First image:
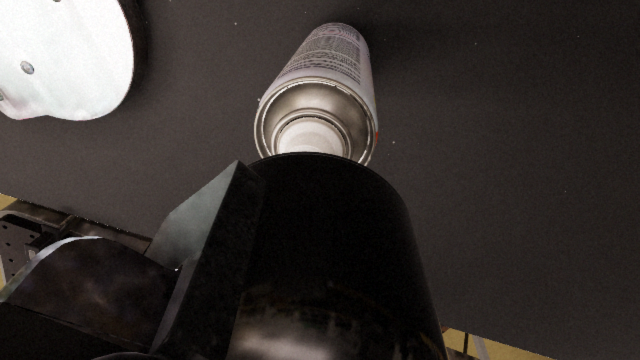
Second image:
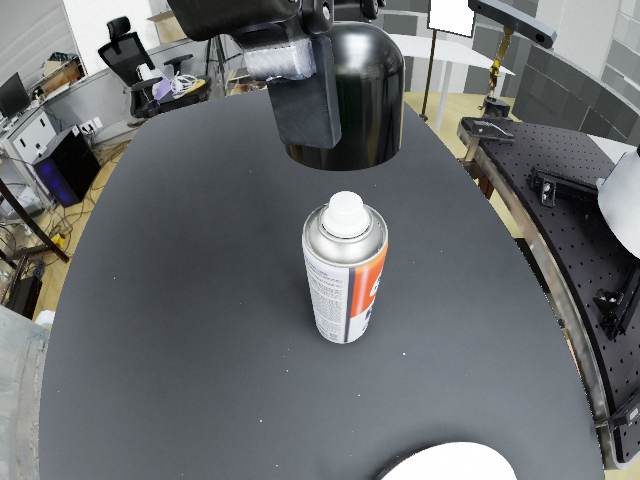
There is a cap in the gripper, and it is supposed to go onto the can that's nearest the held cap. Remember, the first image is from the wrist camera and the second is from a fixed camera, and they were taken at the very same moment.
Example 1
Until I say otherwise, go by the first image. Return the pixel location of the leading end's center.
[309, 241]
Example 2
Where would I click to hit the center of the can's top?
[306, 168]
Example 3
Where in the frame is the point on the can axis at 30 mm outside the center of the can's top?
[291, 223]
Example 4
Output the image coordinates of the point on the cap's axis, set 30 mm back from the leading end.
[297, 354]
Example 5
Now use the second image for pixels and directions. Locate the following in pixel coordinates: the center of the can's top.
[346, 201]
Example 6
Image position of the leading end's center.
[342, 138]
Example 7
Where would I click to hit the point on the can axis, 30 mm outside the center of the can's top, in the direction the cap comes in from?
[347, 154]
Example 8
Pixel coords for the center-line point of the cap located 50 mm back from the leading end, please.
[336, 28]
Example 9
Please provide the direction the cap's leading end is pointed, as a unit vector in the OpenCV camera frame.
[0.08, 0.65, 0.76]
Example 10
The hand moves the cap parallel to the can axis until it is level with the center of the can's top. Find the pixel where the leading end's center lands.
[342, 194]
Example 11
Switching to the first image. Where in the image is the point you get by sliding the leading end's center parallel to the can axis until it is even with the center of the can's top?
[321, 171]
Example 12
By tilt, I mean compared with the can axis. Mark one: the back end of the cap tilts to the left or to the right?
right
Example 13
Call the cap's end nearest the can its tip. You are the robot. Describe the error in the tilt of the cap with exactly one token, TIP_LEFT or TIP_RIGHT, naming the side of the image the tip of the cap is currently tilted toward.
TIP_LEFT
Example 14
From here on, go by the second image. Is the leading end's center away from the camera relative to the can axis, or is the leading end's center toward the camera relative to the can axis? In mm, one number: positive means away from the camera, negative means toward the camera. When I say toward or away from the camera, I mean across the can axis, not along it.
5
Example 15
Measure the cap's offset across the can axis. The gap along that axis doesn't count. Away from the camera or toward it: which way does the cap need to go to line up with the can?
toward
